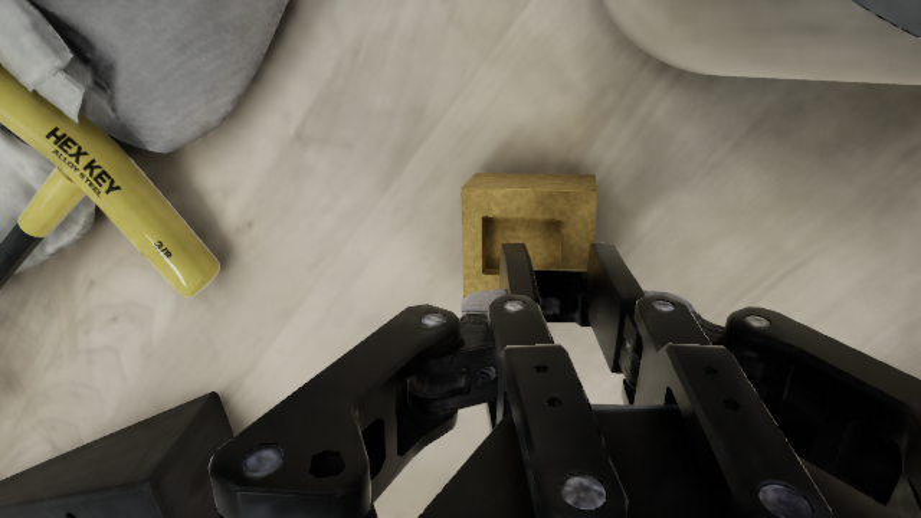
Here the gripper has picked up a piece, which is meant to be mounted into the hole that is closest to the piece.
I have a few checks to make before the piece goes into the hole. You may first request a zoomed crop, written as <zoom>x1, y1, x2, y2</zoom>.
<zoom>440, 170, 680, 410</zoom>
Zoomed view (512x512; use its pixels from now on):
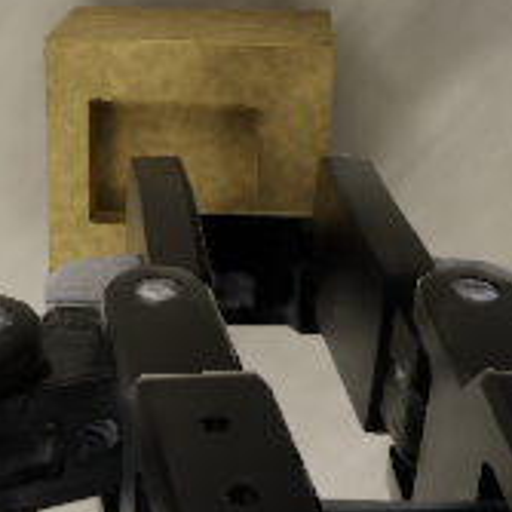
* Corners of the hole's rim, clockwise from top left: [87, 99], [260, 104], [255, 232], [88, 223]

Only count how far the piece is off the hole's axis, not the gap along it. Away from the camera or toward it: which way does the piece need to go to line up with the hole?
toward

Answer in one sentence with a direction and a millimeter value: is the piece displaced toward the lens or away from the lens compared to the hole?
It is displaced 8.6 mm away from the lens.
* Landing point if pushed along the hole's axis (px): [239, 234]
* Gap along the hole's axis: 14.0 mm
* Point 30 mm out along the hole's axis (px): [149, 232]
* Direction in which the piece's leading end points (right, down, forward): [-0.02, -0.12, 0.99]
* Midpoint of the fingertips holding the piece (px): [241, 216]

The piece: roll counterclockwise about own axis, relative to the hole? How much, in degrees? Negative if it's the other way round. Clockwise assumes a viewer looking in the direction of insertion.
-1
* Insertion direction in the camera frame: [0.20, -0.31, 0.93]
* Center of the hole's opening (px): [172, 165]

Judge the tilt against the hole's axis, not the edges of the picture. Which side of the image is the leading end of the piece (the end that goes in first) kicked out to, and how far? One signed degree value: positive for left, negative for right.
10°

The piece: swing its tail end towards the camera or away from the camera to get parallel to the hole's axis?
Away

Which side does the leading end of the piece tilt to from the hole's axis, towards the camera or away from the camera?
Away
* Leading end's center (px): [235, 267]
